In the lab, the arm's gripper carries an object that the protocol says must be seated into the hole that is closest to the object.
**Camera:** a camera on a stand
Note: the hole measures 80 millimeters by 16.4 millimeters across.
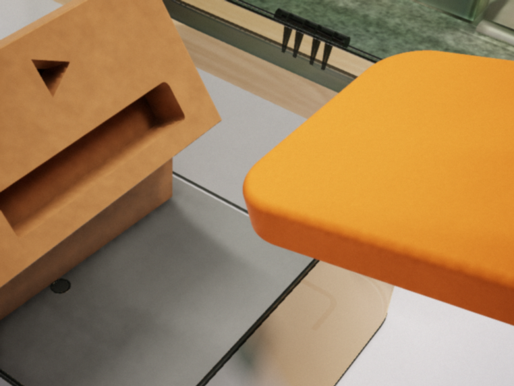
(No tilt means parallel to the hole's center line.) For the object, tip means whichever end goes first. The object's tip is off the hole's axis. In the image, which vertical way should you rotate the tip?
Down
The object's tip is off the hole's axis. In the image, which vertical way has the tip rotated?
Up
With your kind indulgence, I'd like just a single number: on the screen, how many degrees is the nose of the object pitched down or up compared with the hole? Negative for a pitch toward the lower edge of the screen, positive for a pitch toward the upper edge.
+15°
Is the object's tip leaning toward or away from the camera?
It's leaning toward the camera.
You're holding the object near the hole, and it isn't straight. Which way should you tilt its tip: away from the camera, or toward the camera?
away
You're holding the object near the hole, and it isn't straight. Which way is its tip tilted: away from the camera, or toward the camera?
toward
